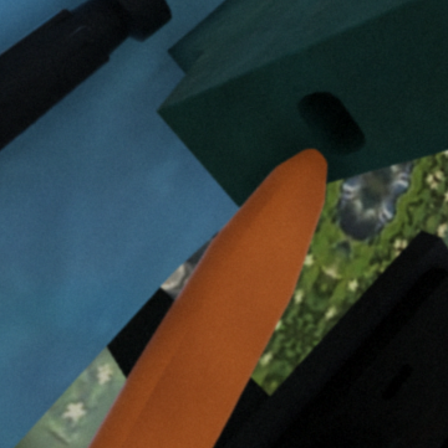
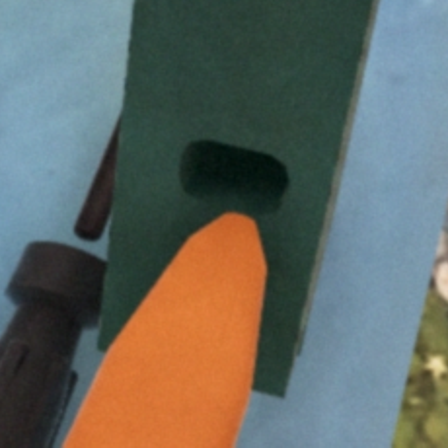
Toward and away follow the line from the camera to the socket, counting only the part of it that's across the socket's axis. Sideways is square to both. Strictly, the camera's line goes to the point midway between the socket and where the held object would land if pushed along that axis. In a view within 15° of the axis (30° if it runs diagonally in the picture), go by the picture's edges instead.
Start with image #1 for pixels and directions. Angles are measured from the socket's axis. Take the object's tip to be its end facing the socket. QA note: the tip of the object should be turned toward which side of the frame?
Left
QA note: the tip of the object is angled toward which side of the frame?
Right
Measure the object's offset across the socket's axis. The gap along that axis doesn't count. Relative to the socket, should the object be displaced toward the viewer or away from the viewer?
Toward the viewer
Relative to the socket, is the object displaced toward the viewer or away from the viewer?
Away from the viewer
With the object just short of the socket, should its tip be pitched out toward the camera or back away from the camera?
Back away from the camera
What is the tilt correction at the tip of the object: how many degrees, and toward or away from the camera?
5° away from the camera
